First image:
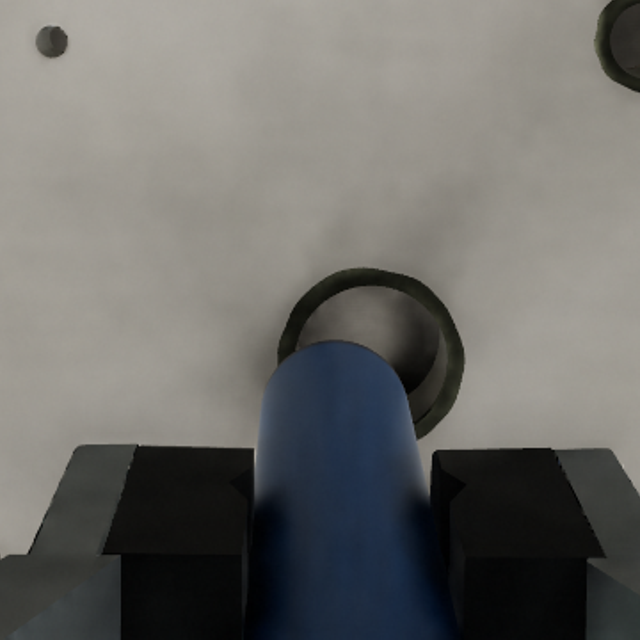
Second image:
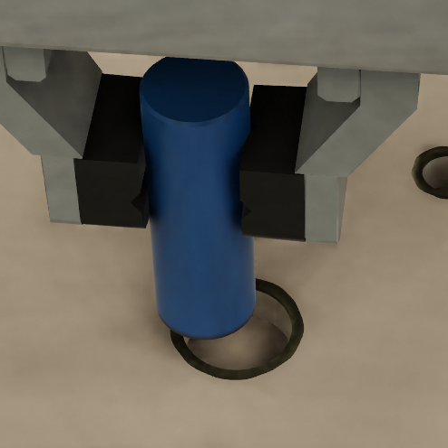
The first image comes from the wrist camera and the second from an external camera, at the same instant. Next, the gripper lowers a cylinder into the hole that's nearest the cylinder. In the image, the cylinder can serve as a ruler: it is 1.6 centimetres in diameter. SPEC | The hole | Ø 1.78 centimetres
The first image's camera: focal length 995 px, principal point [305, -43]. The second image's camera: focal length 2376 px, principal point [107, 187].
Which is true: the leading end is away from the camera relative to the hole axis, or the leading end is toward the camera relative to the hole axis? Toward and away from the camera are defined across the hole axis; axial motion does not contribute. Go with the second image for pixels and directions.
Toward

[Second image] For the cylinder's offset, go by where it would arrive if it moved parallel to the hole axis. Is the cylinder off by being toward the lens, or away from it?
Toward the lens, 1.3 mm.

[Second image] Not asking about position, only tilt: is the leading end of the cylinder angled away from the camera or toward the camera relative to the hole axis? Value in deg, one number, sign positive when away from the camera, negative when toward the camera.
-1
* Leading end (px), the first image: [334, 411]
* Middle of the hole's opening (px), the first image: [371, 362]
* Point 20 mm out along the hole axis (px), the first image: [385, 449]
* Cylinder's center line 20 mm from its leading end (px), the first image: [341, 516]
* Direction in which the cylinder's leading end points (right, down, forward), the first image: [0.00, -0.01, 1.00]
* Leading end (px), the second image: [205, 303]
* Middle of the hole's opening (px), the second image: [236, 326]
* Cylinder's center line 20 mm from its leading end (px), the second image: [201, 219]
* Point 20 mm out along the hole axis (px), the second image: [233, 246]
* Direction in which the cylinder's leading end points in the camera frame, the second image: [0.06, 0.68, 0.73]
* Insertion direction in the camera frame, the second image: [0.07, 0.68, 0.73]
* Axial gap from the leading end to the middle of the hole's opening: 7.9 mm
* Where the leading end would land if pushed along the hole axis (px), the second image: [207, 334]
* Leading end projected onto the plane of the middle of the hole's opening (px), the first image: [332, 379]
